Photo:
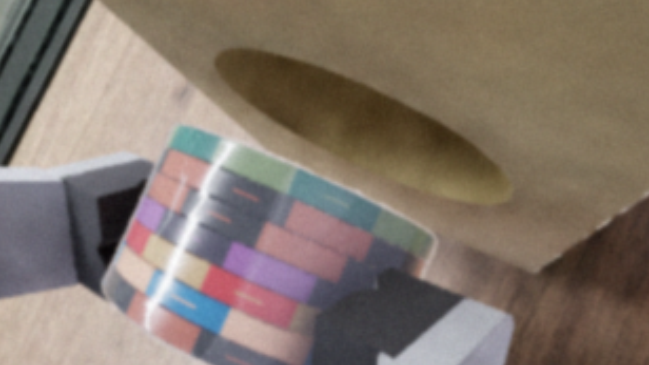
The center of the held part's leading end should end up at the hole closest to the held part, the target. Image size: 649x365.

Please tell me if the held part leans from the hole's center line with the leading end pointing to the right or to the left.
left
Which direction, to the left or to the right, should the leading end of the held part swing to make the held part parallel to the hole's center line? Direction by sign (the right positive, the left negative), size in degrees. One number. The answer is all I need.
1.5
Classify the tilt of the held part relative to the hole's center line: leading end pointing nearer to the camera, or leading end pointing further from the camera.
nearer
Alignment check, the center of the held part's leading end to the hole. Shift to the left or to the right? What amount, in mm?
right, 3.8 mm
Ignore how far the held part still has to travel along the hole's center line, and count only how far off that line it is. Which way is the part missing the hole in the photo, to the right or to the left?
It's missing it to the left.
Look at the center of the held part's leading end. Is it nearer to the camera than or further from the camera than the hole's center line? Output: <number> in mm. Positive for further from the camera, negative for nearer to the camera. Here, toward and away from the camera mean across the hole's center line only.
6.8
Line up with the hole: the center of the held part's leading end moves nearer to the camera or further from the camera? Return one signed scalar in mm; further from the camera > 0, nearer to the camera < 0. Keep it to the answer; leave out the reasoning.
-6.8
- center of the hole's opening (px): (359, 136)
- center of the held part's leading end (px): (308, 180)
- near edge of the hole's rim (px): (385, 93)
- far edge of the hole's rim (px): (344, 159)
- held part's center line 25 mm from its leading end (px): (239, 338)
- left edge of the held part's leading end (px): (177, 123)
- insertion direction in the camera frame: [0.42, -0.90, 0.05]
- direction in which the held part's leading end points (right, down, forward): [0.40, -0.92, 0.01]
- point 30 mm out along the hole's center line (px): (263, 340)
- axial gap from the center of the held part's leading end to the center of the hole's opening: 7.6 mm
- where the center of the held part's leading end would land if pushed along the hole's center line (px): (330, 133)
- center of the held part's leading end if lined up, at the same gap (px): (335, 187)
